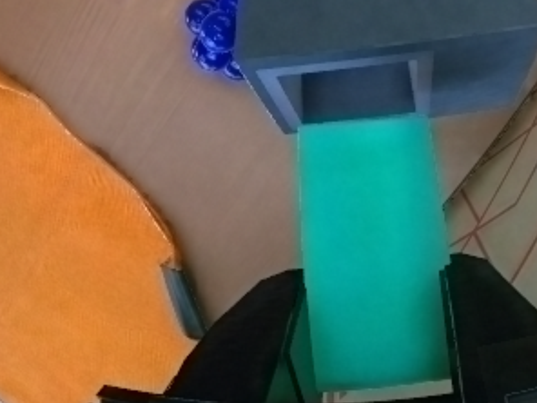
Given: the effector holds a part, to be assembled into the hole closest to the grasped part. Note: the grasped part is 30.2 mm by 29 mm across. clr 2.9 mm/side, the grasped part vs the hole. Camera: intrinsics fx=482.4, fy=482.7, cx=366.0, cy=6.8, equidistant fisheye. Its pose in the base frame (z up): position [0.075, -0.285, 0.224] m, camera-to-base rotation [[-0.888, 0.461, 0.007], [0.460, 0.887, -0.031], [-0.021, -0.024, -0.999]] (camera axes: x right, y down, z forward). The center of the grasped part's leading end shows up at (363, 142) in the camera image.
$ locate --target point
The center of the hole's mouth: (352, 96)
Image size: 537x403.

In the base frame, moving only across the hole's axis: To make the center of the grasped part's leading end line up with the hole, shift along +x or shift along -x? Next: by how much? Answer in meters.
+x, 0.0031 m
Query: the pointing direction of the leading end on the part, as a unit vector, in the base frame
[-0.28, -0.76, -0.59]
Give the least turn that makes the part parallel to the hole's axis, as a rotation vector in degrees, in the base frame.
[-3, 1, 0]
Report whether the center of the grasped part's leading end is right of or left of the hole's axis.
Right
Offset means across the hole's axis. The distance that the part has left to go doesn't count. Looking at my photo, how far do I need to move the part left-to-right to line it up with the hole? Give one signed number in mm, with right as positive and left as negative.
-1.7 mm
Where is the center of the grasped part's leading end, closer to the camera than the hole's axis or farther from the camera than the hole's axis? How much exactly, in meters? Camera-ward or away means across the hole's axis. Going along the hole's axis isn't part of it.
Closer, 0.0060 m
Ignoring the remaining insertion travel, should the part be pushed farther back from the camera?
Yes.
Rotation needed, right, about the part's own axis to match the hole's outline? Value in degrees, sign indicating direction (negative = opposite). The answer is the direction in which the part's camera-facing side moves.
-5
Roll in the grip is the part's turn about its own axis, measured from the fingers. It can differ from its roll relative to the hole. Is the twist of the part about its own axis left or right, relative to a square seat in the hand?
Right
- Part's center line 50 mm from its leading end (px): (382, 339)
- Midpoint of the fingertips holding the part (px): (383, 300)
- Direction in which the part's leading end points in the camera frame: [-0.09, -0.79, 0.61]
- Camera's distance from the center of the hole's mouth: 13.7 cm
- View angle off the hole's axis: 66°
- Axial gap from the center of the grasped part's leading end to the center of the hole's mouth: 0.0160 m
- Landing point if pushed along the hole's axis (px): (358, 87)
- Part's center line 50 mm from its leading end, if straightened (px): (382, 339)
